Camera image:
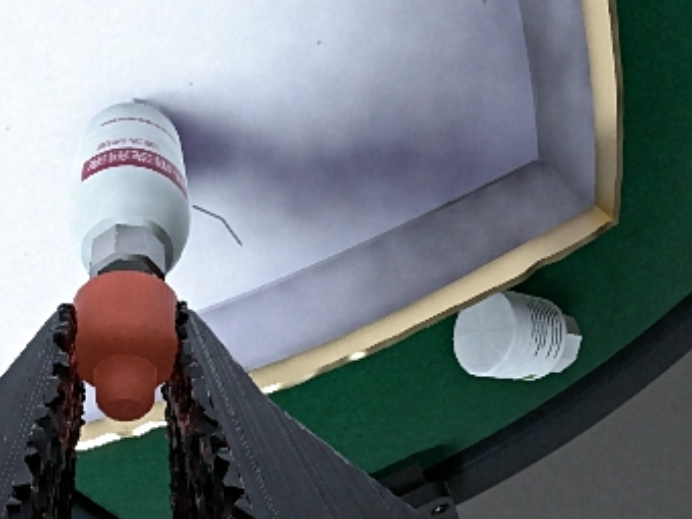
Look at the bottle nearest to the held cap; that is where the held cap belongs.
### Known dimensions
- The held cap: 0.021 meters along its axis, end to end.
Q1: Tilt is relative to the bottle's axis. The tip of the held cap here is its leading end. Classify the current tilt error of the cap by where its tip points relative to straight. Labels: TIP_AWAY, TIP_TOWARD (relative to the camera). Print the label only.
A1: TIP_TOWARD

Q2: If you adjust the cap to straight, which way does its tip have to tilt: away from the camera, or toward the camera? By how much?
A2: Away from the camera, 6 degrees

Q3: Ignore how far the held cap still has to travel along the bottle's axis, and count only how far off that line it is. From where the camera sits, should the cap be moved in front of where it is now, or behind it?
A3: in front

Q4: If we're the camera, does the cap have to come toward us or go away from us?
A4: toward us
